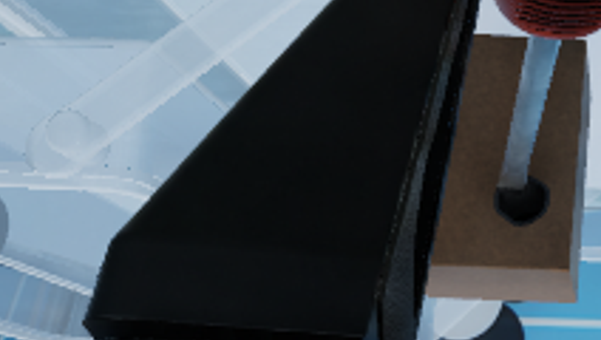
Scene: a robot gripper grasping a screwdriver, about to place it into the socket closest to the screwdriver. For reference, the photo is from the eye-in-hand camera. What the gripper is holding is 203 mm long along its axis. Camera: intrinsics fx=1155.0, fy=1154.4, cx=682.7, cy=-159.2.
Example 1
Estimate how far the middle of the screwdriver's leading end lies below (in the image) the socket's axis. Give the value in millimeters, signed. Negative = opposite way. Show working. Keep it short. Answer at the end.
Leading end at (509, 192), socket at (522, 198)
Gap along the axis ≈ 2.7 mm
Pushed straight in, it lands at (510, 195)
Its miss has a component of 3.5 px toward the top of the picture
Scale that way ≈ 4.7 px/mm
Offset = 3.5 / 4.7 = 0.7 mm
Answer: -0.7
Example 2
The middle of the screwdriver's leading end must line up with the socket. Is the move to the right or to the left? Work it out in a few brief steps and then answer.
Leading end at (509, 192), socket at (522, 198)
Gap along the axis ≈ 2.7 mm
Pushed straight in, it lands at (510, 195)
Its miss has a component of 12.1 px to the left
Scale that way ≈ 4.62 px/mm
Offset = 12.1 / 4.62 = 2.6 mm
Answer: Right
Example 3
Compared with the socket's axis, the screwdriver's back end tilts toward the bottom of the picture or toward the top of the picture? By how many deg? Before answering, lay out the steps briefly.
Leading end at (509, 192)
50 mm back along its center line: (527, 108)
If it were straight, that would be at (484, 125)
The difference has a component of 18.2 px toward the top of the picture
At about 5.51 px/mm, that's 18.2 / 5.51 = 3.3 mm
Its back end leans asin(3.3 / 50) = 4° that way, so its leading end points toward the bottom of the picture
Answer: Up, 4 deg
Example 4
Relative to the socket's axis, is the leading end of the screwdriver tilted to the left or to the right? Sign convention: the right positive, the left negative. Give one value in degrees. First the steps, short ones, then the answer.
Leading end at (509, 192)
50 mm back along its center line: (527, 108)
If it were straight, that would be at (484, 125)
The difference has a component of 41.1 px to the right
At about 5.61 px/mm, that's 41.1 / 5.61 = 7.3 mm
Its back end leans asin(7.3 / 50) = 8° that way, so its leading end points to the left
Answer: -8
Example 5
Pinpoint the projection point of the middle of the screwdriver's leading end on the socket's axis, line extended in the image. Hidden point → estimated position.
(521, 195)
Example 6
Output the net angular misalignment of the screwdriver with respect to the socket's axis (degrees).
9 deg
